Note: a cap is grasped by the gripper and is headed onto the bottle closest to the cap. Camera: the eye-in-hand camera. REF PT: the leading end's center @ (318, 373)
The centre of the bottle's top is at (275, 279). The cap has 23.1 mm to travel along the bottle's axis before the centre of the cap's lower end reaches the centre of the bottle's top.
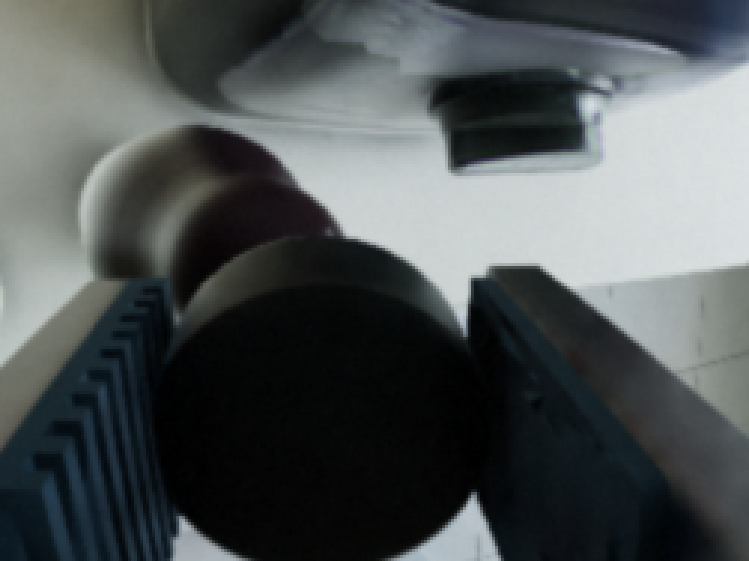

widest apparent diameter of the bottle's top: 155 px
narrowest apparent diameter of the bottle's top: 146 px
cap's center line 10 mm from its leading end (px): (320, 424)

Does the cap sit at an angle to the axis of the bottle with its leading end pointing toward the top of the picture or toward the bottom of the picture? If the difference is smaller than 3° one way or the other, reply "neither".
up

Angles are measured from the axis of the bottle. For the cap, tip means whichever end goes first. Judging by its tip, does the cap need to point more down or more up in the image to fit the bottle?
down

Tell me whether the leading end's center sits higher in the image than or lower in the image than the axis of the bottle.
lower

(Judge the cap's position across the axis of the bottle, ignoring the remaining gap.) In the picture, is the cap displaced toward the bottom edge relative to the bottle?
Yes

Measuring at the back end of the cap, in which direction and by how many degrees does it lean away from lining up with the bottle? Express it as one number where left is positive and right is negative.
+18°

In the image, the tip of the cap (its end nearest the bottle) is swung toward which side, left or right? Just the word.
right
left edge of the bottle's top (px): (197, 284)

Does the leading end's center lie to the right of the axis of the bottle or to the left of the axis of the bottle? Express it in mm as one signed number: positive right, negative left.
-2.1

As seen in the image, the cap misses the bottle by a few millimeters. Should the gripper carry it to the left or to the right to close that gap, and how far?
To the right, 2.1 mm
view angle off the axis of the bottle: 19°
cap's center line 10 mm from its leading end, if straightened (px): (353, 401)
